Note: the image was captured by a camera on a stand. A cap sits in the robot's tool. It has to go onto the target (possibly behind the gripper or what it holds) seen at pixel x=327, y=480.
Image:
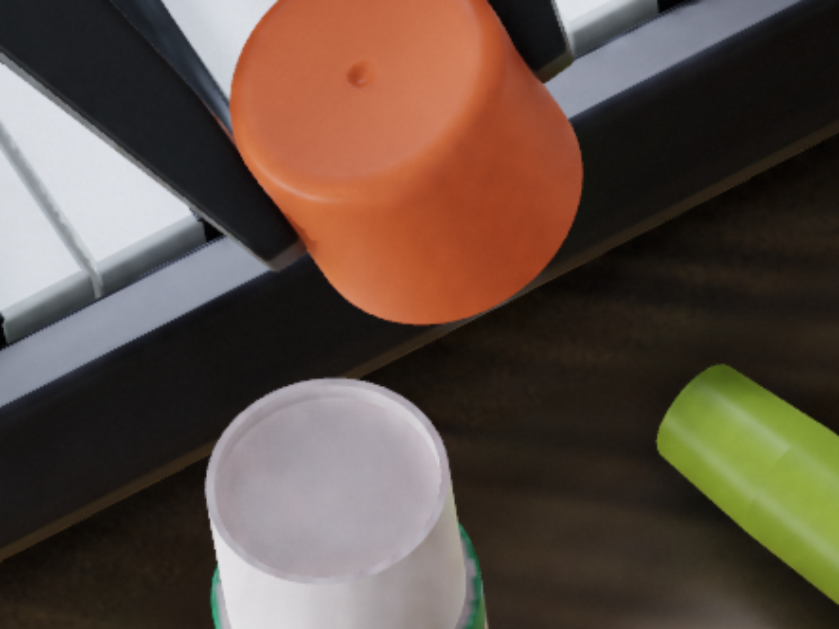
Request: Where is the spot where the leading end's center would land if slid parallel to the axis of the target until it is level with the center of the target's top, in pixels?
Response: (478, 422)

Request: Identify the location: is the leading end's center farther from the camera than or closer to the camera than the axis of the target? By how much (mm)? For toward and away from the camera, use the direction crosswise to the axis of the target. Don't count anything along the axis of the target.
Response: Farther, 3.8 mm

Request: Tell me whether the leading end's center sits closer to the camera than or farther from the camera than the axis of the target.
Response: Farther

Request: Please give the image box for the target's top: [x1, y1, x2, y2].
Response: [204, 377, 449, 584]

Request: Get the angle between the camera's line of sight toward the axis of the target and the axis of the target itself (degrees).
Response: 33°

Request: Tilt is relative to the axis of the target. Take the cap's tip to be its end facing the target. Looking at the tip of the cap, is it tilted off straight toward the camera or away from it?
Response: Away

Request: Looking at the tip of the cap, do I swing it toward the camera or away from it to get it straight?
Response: Toward

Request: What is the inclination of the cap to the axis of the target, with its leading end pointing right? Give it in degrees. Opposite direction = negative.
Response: 15

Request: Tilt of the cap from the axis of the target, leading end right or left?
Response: Right

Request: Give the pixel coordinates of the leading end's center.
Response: (446, 196)

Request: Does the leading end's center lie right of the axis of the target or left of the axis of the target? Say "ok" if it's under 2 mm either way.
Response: Right

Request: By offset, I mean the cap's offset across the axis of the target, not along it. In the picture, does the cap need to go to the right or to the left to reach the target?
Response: It needs to go to the left.

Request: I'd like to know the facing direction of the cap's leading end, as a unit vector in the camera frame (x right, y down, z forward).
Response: [0.35, 0.44, 0.83]

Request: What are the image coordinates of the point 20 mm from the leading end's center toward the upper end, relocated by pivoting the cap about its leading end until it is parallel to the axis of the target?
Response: (427, 66)
